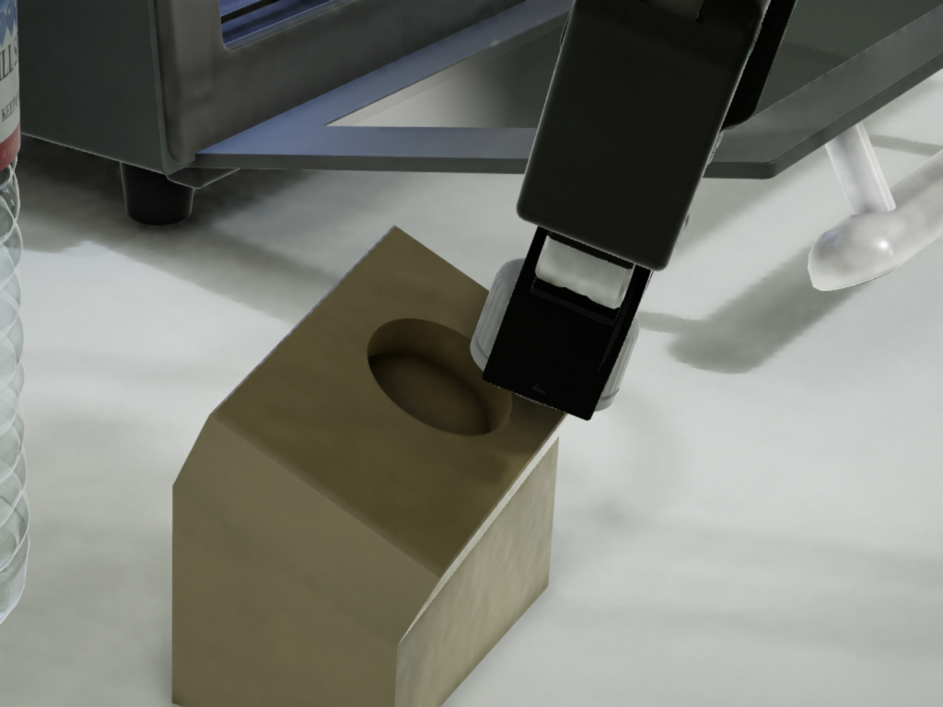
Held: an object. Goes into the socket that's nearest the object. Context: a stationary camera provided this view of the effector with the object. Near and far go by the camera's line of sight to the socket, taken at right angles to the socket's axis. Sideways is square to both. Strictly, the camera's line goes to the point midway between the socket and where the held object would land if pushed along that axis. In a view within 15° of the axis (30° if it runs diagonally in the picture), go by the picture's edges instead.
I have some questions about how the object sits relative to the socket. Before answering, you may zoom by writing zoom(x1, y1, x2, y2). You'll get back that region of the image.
zoom(330, 100, 840, 610)
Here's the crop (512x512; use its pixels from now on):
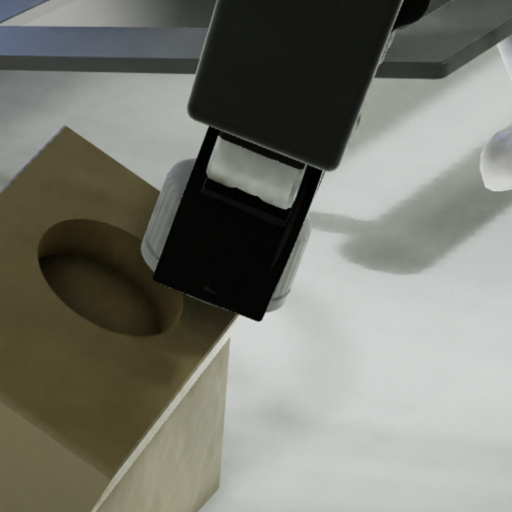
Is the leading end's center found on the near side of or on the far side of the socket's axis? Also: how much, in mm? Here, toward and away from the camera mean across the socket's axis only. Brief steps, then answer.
Leading end at (214, 270), socket at (110, 276)
Gap along the axis ≈ 8.6 mm
Pushed straight in, it lands at (195, 300)
Its miss has a component of 24.2 px to the far side
Scale that way ≈ 3.43 px/mm
Offset = 24.2 / 3.43 = 7.1 mm
Answer: far side, 7.1 mm
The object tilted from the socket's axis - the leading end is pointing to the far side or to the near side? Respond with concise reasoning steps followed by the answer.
If it were straight, the object would be seen about 50° from end-on
It's seen about 63° from end-on
Its rear end leans 63 - 50 = 13° to the far side, so its leading end points to the near side
Answer: near side
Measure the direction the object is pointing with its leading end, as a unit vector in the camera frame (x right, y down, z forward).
[-0.31, 0.83, 0.46]
